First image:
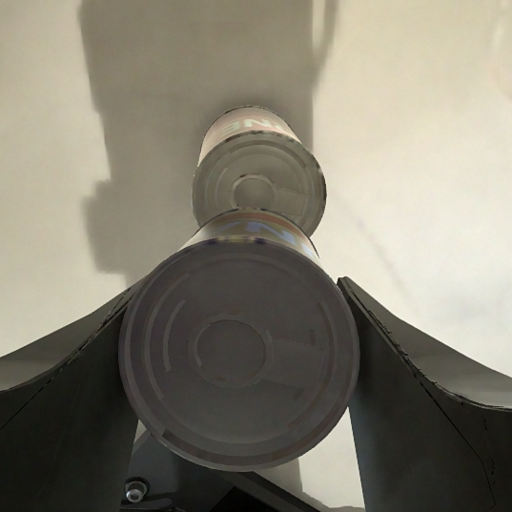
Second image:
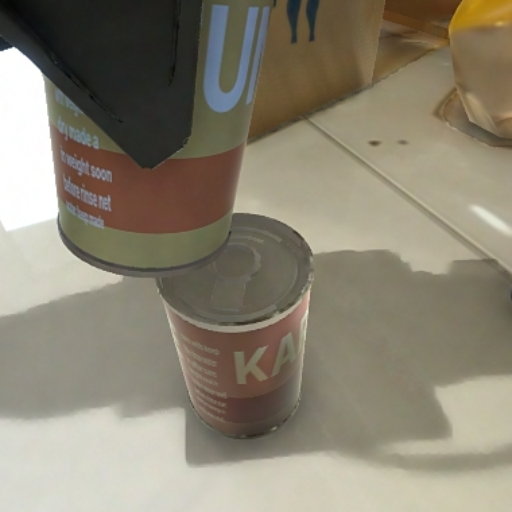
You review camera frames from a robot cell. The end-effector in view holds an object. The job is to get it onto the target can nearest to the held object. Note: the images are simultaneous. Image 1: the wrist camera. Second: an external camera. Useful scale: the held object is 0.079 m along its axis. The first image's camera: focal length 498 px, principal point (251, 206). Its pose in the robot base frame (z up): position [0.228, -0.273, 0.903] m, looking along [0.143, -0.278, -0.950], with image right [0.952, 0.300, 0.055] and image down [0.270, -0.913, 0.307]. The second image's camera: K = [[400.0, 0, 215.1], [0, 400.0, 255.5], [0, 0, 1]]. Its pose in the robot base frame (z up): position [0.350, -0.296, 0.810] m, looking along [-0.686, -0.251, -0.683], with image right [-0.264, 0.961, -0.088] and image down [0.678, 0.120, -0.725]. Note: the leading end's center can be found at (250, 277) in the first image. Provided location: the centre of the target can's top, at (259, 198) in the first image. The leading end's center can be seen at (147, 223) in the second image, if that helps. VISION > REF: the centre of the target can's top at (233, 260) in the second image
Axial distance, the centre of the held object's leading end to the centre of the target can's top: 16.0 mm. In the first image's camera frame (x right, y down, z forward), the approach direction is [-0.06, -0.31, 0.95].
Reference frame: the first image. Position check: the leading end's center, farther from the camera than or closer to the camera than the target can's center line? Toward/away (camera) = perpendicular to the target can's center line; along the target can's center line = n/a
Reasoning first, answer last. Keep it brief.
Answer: The first image: leading end at (250, 277), target can at (259, 198)
The second image: leading end at (147, 223), target can at (233, 260)
Let g be the gap along the axis, d the offset away from the first image's camera, and s the offset to the right in the first image
s ≈ -8.3 mm
In the first image it looks 28.2 mm out along the axis: 0.3 g + 0.95 d + 0.07 s = 28.2
In the second image it looks 14.2 mm out along the axis: 0.72 g - 0.12 d - 0.68 s = 14.2
Solving: g = 16.1 mm, d = 25.2 mm
=> Farther
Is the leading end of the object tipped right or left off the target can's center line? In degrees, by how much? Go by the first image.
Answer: 3° right
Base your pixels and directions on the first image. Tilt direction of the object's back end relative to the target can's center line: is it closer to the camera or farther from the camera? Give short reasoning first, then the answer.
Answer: If it were straight, the object would be seen about 26° from end-on
It's seen about 13° from end-on
Its back end leans 26 - 13 = 13° closer to the camera, so its leading end points farther from the camera
=> Closer
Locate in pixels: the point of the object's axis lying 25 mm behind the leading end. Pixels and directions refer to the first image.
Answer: (248, 294)
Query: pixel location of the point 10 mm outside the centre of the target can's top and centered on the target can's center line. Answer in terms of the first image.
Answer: (261, 206)
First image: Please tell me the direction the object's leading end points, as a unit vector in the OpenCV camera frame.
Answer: [0.03, -0.08, 1.00]
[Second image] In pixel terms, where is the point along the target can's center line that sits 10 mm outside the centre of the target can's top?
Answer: (231, 238)
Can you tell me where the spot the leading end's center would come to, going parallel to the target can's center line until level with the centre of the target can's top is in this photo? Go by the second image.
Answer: (157, 259)
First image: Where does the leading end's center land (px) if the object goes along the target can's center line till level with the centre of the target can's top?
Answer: (248, 260)
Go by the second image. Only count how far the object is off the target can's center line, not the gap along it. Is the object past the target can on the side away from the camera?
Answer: Yes
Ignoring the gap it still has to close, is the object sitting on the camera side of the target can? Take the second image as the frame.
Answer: No
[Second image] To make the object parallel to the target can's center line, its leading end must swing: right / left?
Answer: Right
